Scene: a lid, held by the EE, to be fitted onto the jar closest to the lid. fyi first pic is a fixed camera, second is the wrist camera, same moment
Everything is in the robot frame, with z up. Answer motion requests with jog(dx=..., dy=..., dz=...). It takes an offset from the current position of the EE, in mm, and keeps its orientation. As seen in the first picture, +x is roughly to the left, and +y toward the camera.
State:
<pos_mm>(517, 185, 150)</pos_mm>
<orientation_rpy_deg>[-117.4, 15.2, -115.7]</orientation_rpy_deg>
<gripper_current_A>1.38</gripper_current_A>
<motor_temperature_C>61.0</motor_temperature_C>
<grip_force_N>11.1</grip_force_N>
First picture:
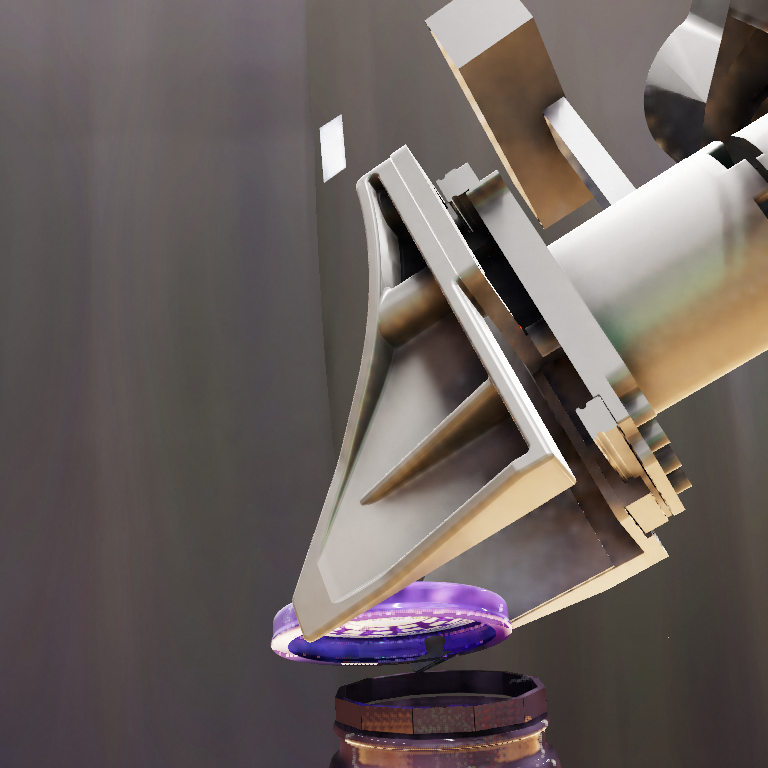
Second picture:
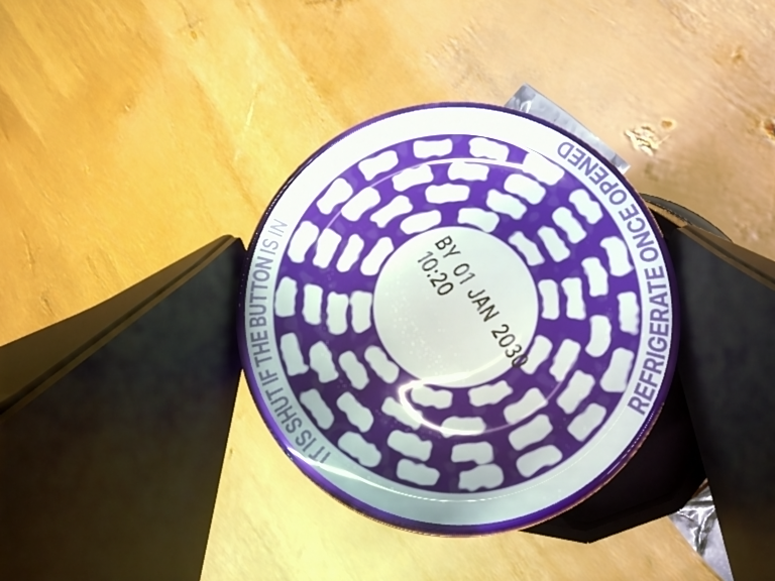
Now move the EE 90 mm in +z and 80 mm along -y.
jog(dx=0, dy=-80, dz=90)
